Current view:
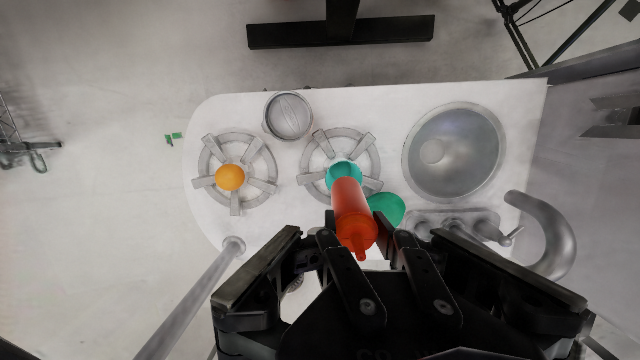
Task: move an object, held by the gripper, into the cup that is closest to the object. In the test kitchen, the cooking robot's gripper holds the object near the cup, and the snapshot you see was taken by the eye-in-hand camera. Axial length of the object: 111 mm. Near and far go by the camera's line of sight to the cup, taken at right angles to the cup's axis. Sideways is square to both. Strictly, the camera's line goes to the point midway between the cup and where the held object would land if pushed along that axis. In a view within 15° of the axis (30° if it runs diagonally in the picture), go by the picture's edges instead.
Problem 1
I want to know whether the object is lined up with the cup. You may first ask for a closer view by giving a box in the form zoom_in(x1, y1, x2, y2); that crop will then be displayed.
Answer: zoom_in(280, 140, 400, 260)
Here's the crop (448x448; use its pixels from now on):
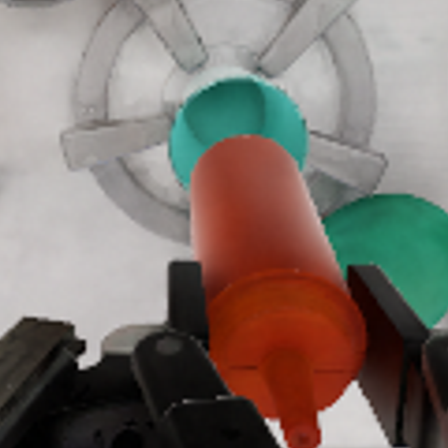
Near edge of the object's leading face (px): (226, 137)
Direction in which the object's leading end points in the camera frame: [0.03, -0.34, 0.94]
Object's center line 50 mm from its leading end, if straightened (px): (265, 245)
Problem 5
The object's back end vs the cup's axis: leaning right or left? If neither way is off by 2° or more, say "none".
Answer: Left
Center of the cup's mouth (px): (238, 145)
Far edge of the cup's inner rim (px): (259, 205)
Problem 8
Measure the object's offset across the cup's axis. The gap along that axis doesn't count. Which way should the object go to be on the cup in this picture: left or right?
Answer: right
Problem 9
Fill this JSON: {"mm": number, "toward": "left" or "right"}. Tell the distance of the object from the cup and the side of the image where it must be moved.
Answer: {"mm": 2, "toward": "right"}
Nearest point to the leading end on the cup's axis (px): (246, 166)
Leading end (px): (244, 186)
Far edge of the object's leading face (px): (262, 233)
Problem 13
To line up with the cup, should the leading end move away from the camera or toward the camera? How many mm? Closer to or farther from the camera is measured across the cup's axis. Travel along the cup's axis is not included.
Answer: Toward, 6 mm
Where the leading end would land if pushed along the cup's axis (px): (237, 164)
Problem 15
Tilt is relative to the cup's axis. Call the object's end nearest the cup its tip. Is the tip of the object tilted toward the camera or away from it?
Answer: toward
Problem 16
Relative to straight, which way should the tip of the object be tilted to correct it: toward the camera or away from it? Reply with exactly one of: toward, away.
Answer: away
